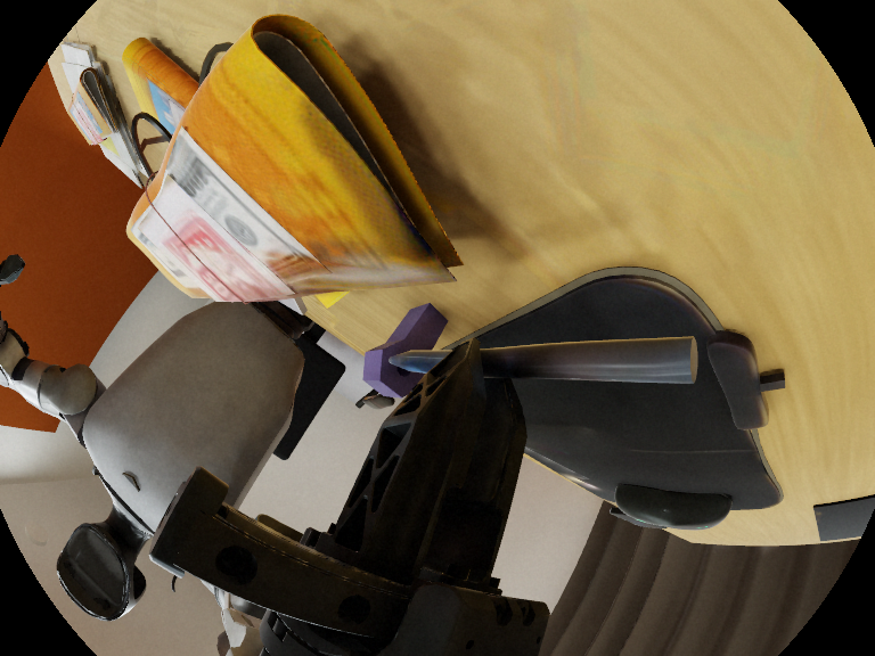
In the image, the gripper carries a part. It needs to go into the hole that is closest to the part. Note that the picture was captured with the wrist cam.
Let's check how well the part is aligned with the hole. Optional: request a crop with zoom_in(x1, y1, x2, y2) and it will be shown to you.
zoom_in(330, 290, 450, 410)
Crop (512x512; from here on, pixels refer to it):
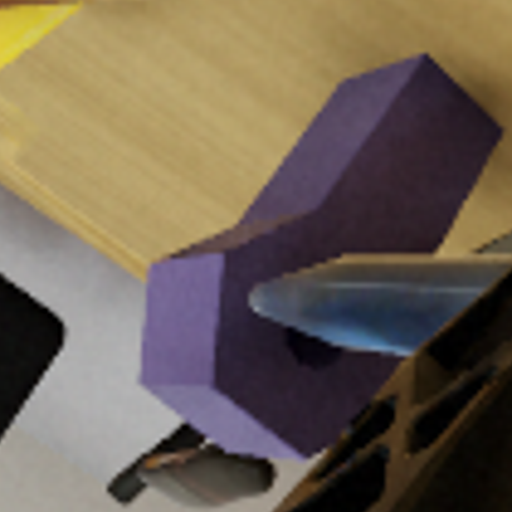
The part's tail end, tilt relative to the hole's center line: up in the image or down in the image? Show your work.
Leading end at (264, 299)
30 mm back along its center line: (392, 301)
If it were straight, that would be at (399, 287)
The difference has a component of 13.7 px down in the image
At about 9.73 px/mm, that's 13.7 / 9.73 = 1.4 mm
Its tail end leans asin(1.4 / 30) = 3° that way, so its leading end points up in the image
Final answer: Down
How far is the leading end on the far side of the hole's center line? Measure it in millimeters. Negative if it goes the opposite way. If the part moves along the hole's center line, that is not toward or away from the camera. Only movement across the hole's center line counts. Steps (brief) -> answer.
Leading end at (264, 299), hole at (317, 332)
Gap along the axis ≈ 1.6 mm
Pushed straight in, it lands at (258, 299)
Its miss has a component of 56.0 px closer to the camera
Scale that way ≈ 7.11 px/mm
Offset = 56.0 / 7.11 = 7.9 mm
Final answer: -7.9
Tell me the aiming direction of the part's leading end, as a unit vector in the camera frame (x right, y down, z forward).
[-0.55, 0.08, 0.83]
